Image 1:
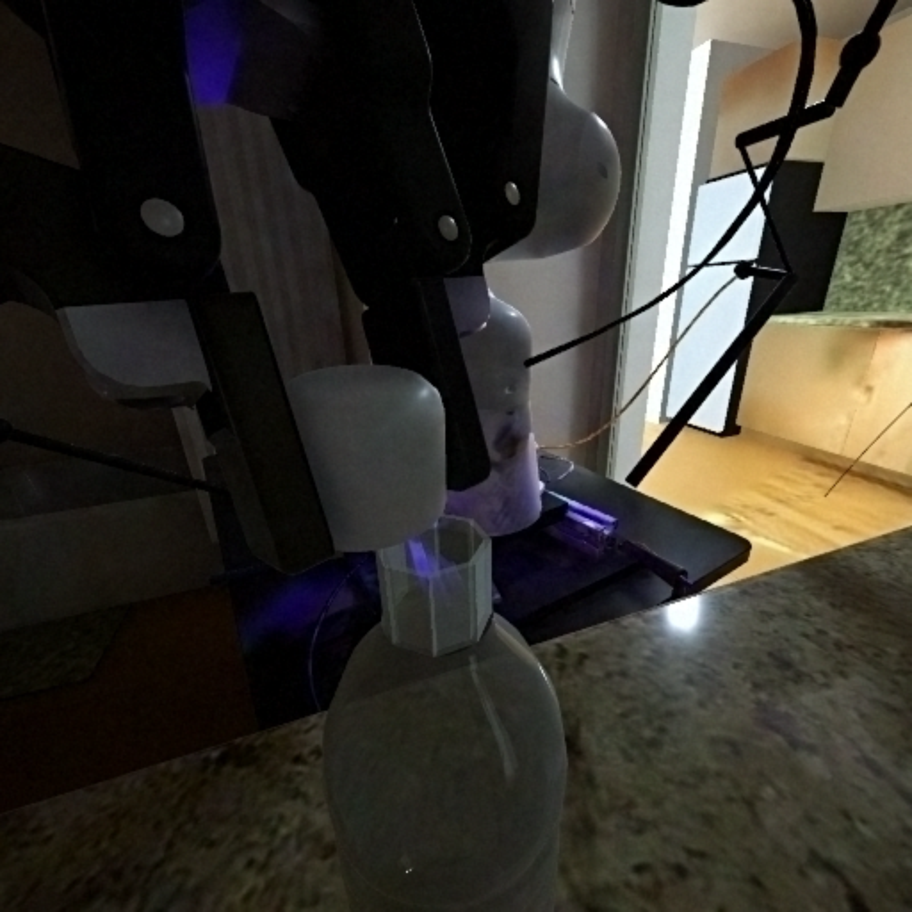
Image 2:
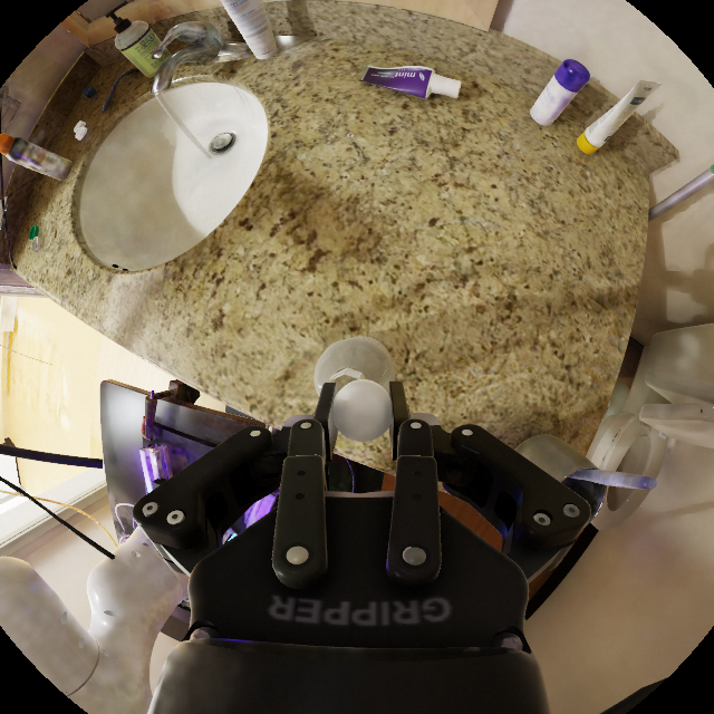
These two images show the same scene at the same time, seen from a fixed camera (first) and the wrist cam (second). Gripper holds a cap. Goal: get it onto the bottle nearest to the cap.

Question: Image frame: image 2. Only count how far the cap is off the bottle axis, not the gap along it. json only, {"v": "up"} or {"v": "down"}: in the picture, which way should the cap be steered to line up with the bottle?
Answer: {"v": "up"}

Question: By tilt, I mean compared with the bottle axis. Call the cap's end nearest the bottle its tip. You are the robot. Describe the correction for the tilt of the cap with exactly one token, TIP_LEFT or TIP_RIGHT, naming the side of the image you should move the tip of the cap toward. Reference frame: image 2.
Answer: TIP_RIGHT

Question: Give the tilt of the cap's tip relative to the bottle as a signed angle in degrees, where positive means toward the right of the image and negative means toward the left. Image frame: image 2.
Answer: -1.6°

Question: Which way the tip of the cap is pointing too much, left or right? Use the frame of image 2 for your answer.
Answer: It points too much to the left.

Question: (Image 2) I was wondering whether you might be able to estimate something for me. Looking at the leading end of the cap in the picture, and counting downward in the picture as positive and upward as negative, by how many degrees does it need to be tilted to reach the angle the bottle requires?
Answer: -7.2°

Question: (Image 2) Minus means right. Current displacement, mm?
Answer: -10 mm

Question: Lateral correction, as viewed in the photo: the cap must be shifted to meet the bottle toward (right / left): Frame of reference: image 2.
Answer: Left

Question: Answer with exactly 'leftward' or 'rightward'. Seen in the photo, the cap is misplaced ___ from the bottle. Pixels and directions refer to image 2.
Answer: rightward
